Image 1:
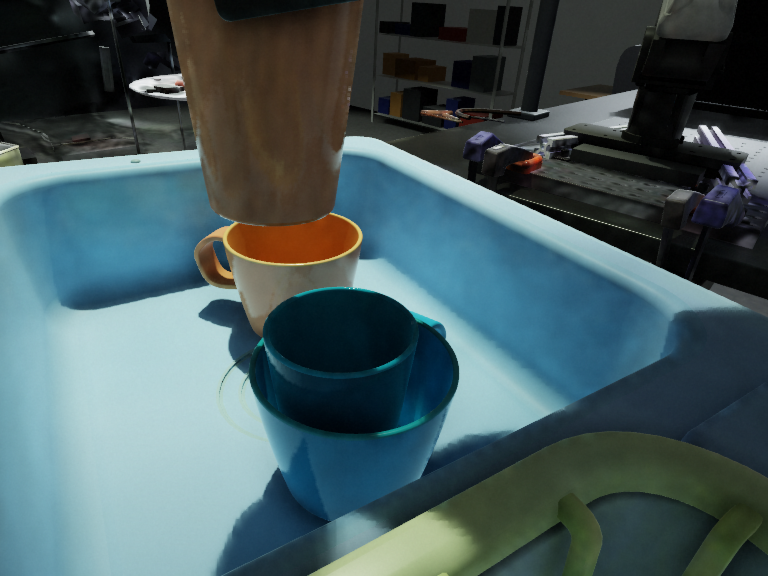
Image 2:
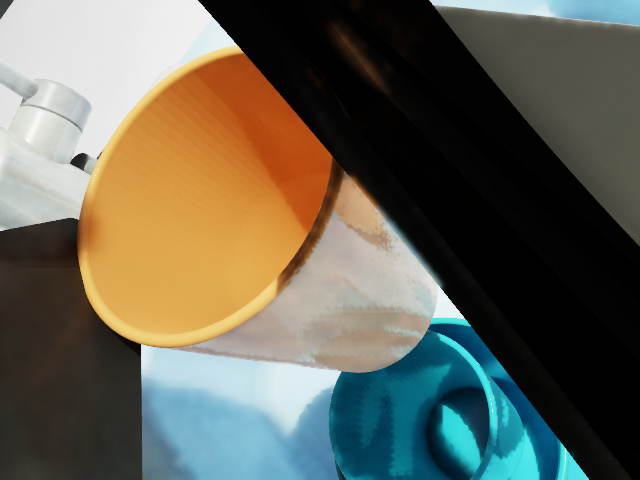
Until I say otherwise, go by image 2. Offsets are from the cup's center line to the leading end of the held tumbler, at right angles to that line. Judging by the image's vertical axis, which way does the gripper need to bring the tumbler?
Down
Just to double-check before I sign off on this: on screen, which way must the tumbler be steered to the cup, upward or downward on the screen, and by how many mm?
Downward, 19.4 mm
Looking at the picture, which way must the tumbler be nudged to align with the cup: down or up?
Down
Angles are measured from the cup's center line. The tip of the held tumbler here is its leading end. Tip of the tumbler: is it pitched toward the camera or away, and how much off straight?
Away, 2°
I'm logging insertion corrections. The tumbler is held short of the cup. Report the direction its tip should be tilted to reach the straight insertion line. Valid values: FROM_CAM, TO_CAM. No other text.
TO_CAM
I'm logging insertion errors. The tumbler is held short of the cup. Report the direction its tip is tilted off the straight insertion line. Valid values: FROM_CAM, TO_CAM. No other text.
FROM_CAM
